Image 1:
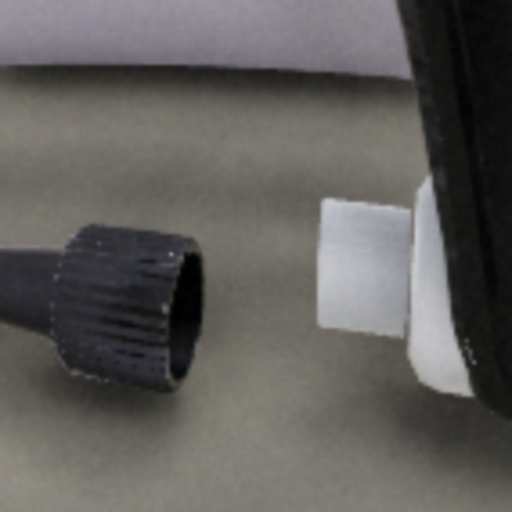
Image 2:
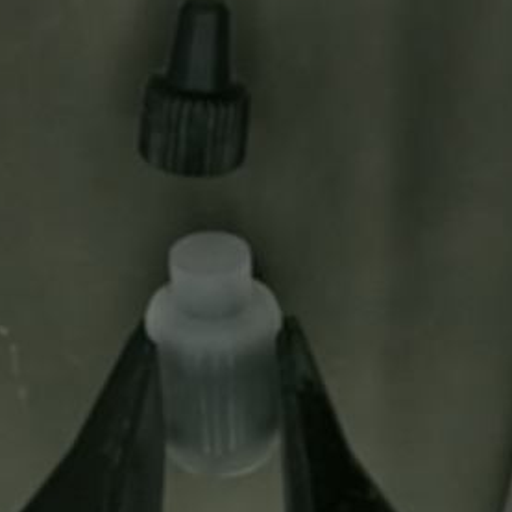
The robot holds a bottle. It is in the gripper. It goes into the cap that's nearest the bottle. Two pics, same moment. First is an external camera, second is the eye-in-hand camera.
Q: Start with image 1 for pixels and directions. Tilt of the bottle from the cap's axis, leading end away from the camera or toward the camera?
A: Toward

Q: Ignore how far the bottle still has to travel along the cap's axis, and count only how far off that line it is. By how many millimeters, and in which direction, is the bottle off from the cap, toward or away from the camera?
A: 1 mm toward the camera

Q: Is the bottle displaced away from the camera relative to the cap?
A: No

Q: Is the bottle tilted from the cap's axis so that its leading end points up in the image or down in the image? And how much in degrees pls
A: Down, 5°

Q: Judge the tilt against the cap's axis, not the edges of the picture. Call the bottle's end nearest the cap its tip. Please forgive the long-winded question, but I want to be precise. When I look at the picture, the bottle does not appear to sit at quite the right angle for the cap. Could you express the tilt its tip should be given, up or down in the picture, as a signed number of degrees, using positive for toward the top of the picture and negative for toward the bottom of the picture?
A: +5°
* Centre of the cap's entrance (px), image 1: (186, 316)
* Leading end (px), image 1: (320, 262)
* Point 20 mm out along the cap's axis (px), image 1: (387, 359)
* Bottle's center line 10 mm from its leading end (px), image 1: (426, 276)
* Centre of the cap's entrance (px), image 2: (191, 155)
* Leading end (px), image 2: (209, 253)
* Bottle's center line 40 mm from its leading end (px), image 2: (219, 439)
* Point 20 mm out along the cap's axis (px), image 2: (180, 267)
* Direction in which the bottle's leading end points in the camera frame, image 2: [-0.03, -0.91, -0.40]
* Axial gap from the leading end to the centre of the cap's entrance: 13 mm
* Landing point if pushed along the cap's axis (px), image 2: (218, 178)
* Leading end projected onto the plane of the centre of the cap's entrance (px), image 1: (192, 238)
